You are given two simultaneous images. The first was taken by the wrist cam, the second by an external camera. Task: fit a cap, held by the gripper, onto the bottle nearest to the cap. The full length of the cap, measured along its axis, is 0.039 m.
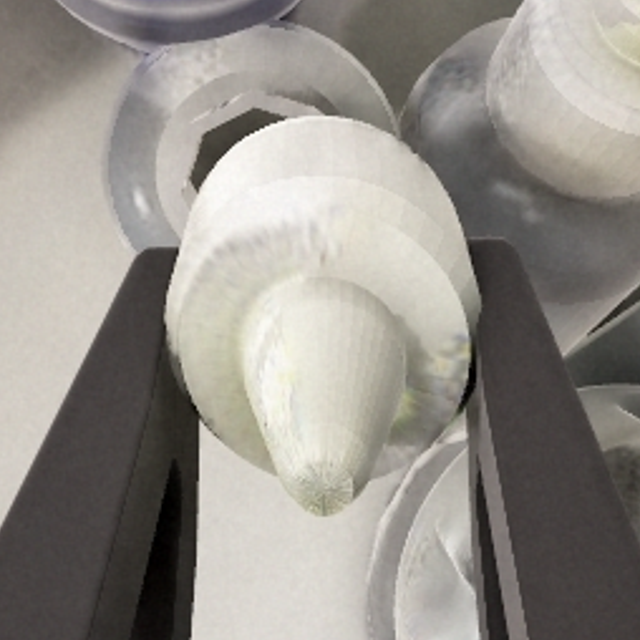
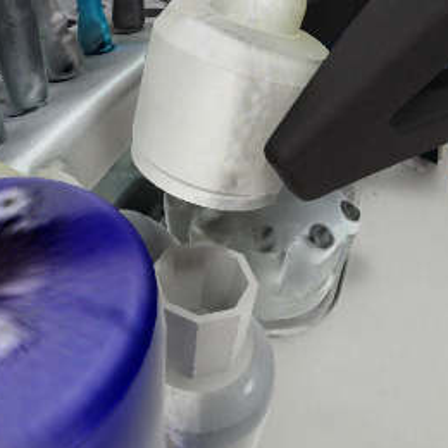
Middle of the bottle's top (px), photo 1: (260, 187)
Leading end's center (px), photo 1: (324, 247)
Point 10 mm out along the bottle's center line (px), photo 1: (261, 197)
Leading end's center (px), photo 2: (208, 161)
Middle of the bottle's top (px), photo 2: (203, 278)
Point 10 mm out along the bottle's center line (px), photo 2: (207, 235)
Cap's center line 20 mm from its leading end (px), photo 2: (252, 35)
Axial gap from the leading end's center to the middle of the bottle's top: 19 mm
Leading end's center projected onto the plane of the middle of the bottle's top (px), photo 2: (201, 251)
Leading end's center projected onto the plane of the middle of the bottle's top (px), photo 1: (314, 221)
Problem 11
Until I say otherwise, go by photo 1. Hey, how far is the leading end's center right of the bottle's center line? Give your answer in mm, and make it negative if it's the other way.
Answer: 5
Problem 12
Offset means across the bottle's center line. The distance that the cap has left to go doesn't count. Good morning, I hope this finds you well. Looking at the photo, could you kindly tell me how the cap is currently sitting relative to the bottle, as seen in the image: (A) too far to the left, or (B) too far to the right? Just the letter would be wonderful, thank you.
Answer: B
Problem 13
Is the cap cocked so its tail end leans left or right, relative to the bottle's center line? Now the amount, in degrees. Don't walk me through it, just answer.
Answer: Left, 4 deg
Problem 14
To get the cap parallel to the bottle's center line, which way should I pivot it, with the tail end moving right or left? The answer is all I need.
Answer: Right
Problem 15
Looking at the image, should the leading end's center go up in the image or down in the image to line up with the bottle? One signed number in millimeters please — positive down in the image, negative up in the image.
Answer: -3
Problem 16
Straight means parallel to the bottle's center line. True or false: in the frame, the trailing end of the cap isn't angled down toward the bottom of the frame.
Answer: False
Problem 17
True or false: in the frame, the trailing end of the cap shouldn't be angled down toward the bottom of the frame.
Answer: True
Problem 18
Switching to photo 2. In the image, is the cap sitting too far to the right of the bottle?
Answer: No
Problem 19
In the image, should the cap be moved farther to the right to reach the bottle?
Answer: Yes
